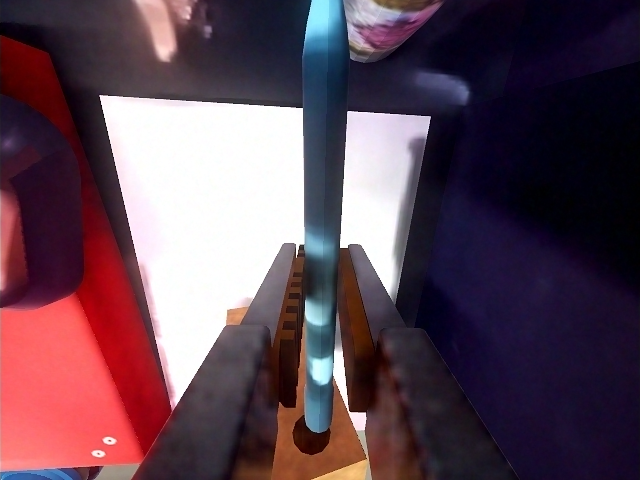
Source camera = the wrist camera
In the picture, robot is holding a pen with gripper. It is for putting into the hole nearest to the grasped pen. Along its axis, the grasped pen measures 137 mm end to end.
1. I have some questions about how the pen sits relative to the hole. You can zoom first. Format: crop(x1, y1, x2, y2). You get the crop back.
crop(230, 320, 390, 480)
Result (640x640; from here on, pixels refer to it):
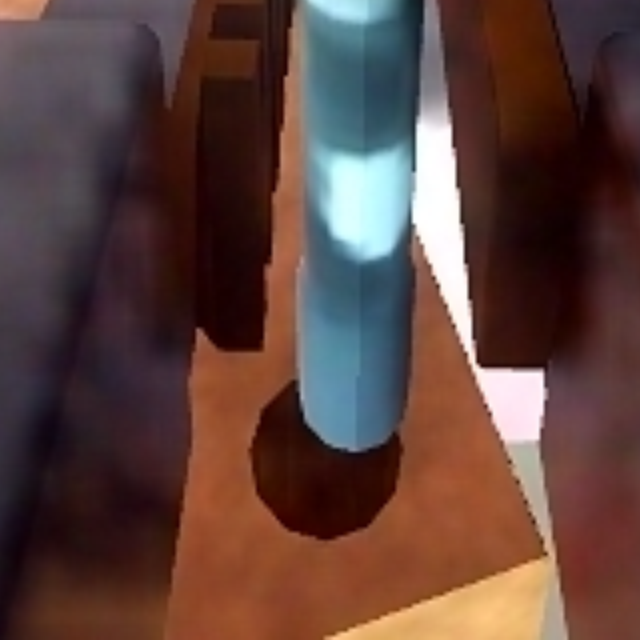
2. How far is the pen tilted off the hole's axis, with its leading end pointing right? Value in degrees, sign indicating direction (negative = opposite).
1
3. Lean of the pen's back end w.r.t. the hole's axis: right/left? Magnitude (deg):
1 degree left
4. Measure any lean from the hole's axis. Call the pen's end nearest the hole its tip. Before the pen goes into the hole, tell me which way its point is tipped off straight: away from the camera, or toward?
Away
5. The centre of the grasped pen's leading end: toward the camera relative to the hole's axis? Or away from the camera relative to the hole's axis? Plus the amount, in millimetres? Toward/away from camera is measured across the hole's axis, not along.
2 mm toward
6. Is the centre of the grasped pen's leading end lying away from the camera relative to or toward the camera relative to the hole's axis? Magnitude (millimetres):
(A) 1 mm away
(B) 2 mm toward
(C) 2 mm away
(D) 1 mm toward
B
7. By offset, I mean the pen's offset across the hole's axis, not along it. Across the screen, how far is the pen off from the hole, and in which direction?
3 mm to the right
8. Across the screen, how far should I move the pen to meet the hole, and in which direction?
3 mm to the left
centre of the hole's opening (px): [326, 449]
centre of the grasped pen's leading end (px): [354, 398]
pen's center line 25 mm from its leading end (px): [357, 227]
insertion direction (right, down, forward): [-0.03, 0.94, 0.35]
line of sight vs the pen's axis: 30 degrees
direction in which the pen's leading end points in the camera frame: [-0.02, 0.92, 0.40]
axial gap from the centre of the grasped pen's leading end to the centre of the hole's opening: 12 mm
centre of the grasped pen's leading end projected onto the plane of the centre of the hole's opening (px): [350, 475]
